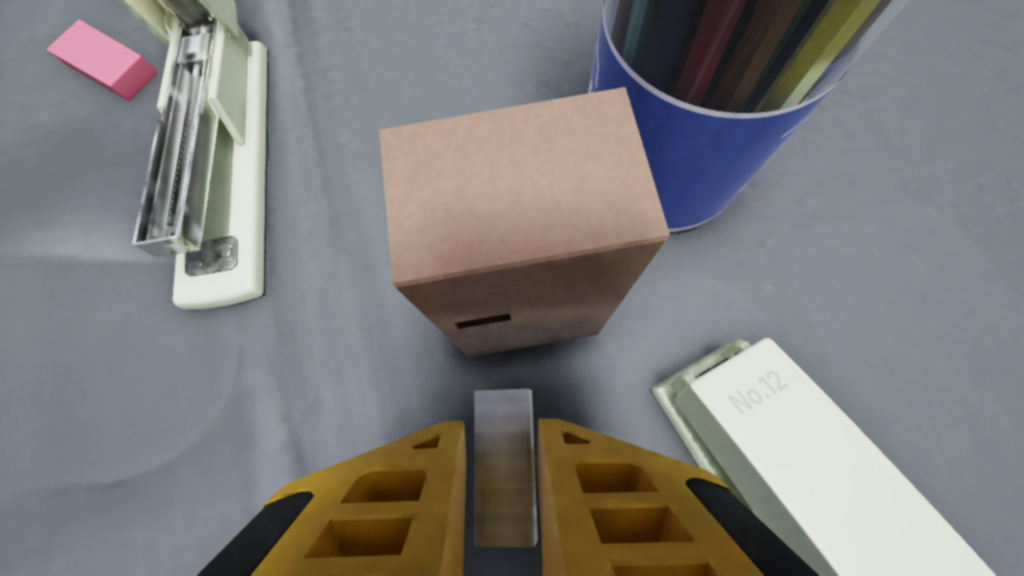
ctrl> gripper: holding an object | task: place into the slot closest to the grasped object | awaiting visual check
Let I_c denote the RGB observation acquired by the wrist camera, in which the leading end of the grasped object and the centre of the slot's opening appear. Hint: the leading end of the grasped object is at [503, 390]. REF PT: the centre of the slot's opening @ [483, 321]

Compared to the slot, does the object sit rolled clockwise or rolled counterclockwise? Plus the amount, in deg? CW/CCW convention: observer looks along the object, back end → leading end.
Counterclockwise, 6°
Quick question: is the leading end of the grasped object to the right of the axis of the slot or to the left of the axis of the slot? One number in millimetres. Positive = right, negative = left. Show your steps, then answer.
Leading end at [503, 390], slot at [483, 321]
Gap along the axis ≈ 17.1 mm
Pushed straight in, it lands at [492, 320]
Its miss has a component of 9.1 px right
Scale that way ≈ 4.09 px/mm
Offset = 9.1 / 4.09 = 2.2 mm
So: 2.2
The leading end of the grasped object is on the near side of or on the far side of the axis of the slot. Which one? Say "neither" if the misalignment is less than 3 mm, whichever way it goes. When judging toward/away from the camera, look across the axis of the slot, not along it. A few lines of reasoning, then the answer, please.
Leading end at [503, 390], slot at [483, 321]
Gap along the axis ≈ 17.1 mm
Pushed straight in, it lands at [492, 320]
Its miss has a component of 0.3 px to the far side
Scale that way ≈ 0.96 px/mm
Offset = 0.3 / 0.96 = 0.3 mm
So: neither
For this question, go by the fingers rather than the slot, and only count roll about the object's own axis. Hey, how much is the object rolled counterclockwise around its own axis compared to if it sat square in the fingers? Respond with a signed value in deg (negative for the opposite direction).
11
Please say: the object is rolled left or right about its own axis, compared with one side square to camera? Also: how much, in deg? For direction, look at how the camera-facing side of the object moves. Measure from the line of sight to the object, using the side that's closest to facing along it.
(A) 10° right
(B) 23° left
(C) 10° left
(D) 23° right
C
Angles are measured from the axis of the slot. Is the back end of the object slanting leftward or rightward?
It slants leftward.
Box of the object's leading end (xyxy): [473, 388, 531, 392]
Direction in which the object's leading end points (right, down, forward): [-0.03, -0.95, 0.30]
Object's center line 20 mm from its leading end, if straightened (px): [517, 482]
